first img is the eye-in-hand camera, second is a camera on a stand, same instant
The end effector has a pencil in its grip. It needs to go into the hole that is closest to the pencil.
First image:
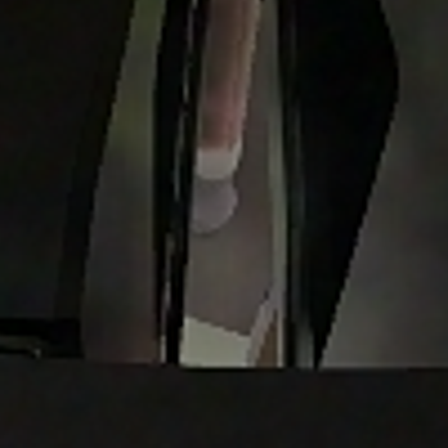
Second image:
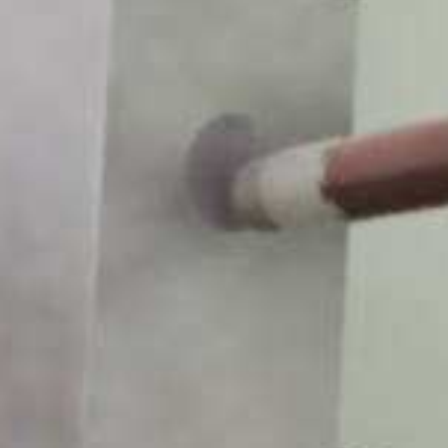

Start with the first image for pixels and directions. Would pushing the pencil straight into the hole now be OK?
No. Tilt the pencil's back end 4.9° away from the camera, pivoting on its leading end. Shift the pencil 1.6 mm left and 2.1 mm towards the camera. Then push it straight in.
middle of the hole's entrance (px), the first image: (198, 198)
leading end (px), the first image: (211, 172)
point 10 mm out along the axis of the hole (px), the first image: (201, 168)
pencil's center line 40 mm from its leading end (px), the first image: (222, 43)
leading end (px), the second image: (256, 196)
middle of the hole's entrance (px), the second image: (235, 173)
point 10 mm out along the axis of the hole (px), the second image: (296, 169)
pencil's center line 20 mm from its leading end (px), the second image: (386, 172)
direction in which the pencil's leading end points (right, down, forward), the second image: [-0.61, 0.14, 0.78]
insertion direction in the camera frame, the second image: [-0.63, 0.06, 0.78]
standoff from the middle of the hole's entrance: 5.1 mm
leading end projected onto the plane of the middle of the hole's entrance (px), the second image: (225, 198)
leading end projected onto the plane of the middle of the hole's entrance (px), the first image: (209, 187)

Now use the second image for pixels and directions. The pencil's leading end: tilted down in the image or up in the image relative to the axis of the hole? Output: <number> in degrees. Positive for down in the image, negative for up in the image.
4.9

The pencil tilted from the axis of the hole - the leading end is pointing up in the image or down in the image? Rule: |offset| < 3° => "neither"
down

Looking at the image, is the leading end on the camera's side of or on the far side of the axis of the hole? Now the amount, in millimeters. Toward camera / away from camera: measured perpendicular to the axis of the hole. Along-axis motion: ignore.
camera's side, 1.2 mm
